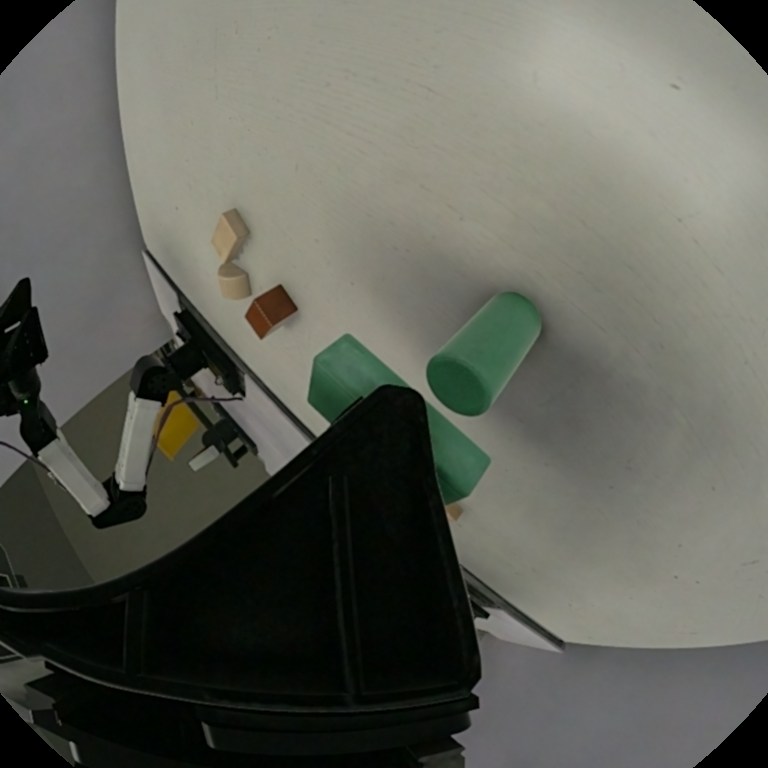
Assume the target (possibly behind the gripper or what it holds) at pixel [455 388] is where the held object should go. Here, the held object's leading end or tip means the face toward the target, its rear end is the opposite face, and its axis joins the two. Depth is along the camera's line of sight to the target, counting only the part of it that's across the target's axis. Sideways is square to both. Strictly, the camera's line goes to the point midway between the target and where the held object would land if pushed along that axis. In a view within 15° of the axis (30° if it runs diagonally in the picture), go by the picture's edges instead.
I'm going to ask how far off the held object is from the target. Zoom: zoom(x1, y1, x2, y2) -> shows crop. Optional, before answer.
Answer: zoom(280, 290, 530, 540)
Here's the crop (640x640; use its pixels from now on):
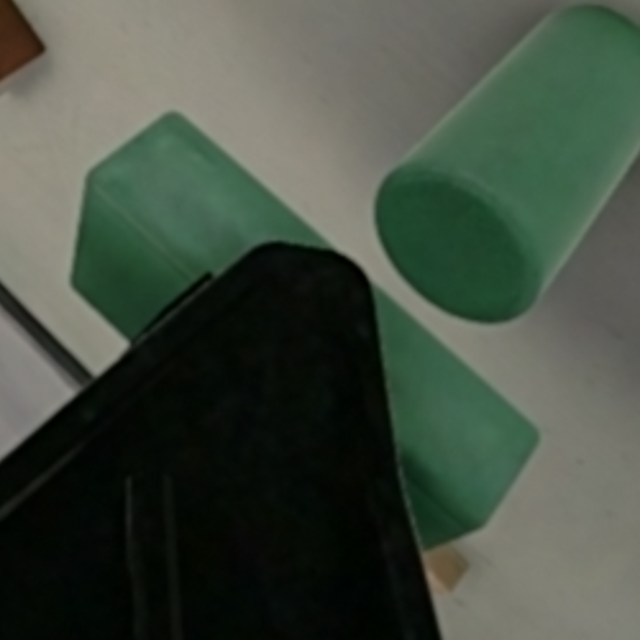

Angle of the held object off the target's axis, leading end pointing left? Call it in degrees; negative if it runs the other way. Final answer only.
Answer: 0

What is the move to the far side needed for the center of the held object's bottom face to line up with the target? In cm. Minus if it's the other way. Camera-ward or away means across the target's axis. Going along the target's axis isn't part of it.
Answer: 0.4

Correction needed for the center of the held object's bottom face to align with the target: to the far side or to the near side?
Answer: far side

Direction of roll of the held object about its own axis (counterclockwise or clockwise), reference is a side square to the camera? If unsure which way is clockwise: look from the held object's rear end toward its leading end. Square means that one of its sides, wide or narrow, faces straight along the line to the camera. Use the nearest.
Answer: counterclockwise

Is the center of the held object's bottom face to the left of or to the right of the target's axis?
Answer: left
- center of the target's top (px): [450, 252]
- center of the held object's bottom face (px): [321, 314]
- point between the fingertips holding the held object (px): [197, 310]
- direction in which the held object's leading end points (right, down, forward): [0.62, -0.58, 0.53]
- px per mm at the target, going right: 6.5
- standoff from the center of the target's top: 2.6 cm
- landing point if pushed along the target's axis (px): [423, 205]
